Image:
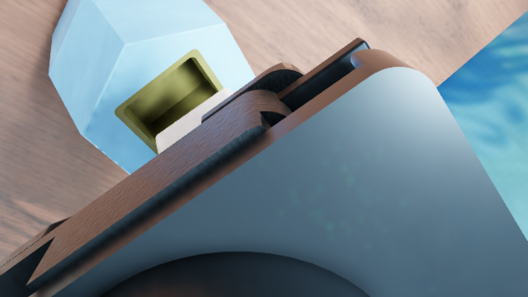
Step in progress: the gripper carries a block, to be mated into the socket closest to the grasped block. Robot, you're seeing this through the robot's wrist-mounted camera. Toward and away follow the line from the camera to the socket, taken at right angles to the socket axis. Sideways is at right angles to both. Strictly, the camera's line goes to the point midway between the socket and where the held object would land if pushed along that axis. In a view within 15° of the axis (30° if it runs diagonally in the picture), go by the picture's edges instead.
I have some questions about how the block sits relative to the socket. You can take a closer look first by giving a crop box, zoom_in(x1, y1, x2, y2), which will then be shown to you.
zoom_in(30, 0, 290, 260)
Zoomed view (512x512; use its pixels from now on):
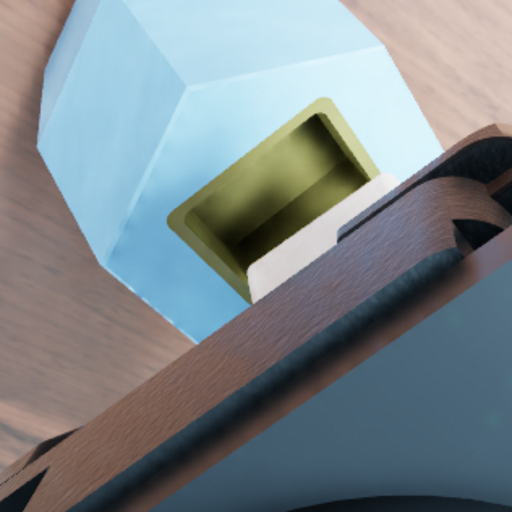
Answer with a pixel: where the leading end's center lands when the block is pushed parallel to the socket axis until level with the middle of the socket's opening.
(313, 206)
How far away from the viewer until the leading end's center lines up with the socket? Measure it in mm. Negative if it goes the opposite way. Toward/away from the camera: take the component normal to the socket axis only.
-2.1
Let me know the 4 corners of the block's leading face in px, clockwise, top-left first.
(241, 268), (387, 165), (477, 273), (344, 363)
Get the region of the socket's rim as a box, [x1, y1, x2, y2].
[179, 108, 390, 304]
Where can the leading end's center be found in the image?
(364, 270)
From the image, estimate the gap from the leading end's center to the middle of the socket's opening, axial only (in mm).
20.1 mm
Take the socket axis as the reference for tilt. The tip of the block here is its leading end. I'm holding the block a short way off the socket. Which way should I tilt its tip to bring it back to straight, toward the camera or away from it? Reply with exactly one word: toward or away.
toward
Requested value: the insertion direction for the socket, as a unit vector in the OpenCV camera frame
[-0.53, -0.62, 0.58]
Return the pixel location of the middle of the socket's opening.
(292, 212)
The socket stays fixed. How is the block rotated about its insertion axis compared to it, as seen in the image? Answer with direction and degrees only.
counterclockwise 6 degrees
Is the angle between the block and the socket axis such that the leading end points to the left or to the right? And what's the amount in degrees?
right, 12°
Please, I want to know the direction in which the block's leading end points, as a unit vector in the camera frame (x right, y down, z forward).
[-0.27, -0.61, 0.74]
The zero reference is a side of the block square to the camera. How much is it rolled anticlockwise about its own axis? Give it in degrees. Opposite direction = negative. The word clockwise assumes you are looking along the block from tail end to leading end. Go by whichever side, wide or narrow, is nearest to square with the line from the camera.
20
